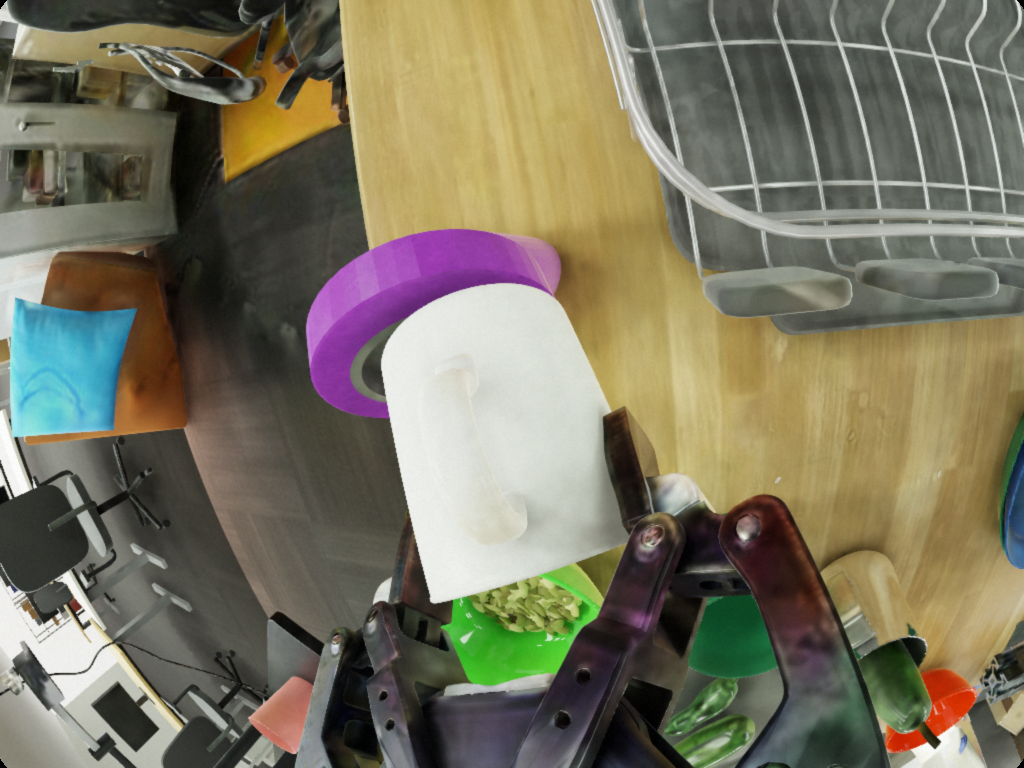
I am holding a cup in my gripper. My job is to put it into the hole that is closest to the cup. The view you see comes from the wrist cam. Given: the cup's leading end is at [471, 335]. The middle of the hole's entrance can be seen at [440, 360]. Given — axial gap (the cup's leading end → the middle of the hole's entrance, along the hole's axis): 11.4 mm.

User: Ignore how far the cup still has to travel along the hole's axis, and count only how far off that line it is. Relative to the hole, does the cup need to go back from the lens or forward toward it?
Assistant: Back from the lens, 30.1 mm.

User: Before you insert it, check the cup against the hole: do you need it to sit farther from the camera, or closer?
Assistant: Farther
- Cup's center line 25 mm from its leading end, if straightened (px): [492, 396]

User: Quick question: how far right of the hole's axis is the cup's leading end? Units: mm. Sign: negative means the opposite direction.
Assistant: +14.6

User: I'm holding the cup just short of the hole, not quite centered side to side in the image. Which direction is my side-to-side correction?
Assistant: Leftward.

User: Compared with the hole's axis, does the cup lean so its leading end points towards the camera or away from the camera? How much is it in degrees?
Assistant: 0 deg
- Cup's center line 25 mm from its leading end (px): [491, 397]

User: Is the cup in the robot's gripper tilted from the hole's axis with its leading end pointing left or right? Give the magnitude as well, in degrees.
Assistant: 1 deg right

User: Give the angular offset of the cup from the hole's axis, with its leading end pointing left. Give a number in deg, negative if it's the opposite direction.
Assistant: -1
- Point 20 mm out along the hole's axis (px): [452, 401]
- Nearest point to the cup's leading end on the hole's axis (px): [446, 383]
